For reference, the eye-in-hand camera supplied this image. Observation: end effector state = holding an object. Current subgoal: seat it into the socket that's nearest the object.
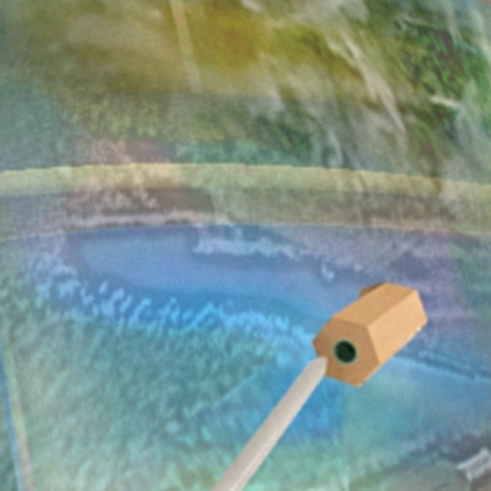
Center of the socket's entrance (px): (345, 351)
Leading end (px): (324, 358)
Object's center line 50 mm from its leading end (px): (257, 451)
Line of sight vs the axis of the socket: 27.0°
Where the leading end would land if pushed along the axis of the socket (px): (326, 356)
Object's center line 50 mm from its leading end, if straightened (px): (248, 414)
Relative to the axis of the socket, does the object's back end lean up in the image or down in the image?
Down
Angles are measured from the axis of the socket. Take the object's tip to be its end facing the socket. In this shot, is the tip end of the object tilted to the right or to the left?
It's tilted to the left.
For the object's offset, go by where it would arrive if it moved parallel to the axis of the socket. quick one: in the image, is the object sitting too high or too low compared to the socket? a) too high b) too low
b
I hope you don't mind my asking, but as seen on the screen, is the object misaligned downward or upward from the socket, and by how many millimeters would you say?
Downward, 4 mm
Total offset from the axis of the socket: 6 mm
